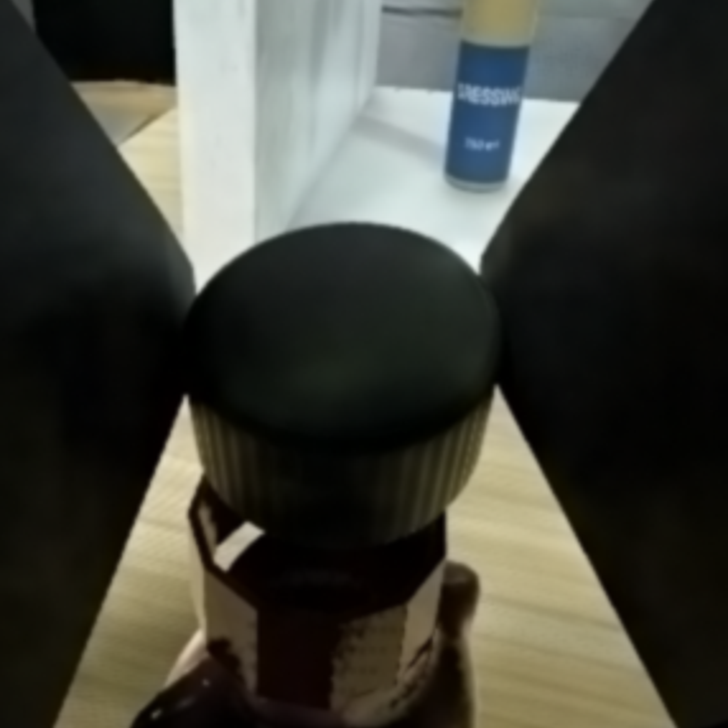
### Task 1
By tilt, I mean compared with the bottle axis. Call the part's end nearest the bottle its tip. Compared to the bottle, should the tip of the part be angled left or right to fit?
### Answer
Left.

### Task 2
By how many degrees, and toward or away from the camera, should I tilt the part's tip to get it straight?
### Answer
16 degrees, toward the camera.

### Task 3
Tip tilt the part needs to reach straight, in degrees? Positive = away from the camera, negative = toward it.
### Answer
-16°

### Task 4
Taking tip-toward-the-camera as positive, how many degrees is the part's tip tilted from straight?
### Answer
-16 degrees

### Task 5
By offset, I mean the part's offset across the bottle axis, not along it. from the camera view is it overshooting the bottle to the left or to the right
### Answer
to the right

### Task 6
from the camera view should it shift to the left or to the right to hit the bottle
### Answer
to the left

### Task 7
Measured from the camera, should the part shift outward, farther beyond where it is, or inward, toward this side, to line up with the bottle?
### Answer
Inward

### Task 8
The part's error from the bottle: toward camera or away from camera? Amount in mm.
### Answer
Away from camera, 8 mm.

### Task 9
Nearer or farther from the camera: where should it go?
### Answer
nearer
